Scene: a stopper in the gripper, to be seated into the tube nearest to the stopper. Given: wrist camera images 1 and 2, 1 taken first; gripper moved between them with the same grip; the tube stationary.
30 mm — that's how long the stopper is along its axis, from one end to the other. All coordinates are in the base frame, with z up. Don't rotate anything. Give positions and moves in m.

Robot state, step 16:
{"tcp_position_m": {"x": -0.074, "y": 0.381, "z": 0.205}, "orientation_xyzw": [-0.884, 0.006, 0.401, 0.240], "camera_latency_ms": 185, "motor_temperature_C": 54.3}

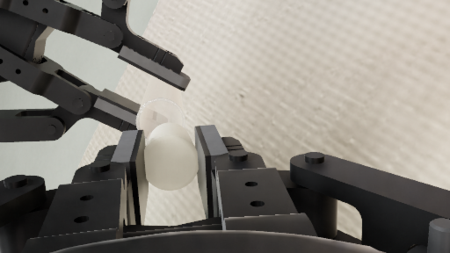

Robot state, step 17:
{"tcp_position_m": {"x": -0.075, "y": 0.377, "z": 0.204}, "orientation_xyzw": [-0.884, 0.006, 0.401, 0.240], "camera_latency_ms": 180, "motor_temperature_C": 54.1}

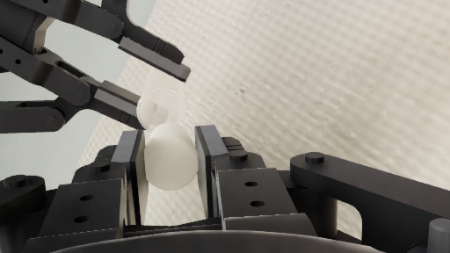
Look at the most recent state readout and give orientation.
[-0.884, 0.006, 0.401, 0.240]
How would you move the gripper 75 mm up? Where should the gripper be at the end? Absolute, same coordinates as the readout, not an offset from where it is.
{"x": -0.075, "y": 0.377, "z": 0.279}
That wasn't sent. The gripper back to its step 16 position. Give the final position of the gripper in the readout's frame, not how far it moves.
{"x": -0.074, "y": 0.381, "z": 0.205}
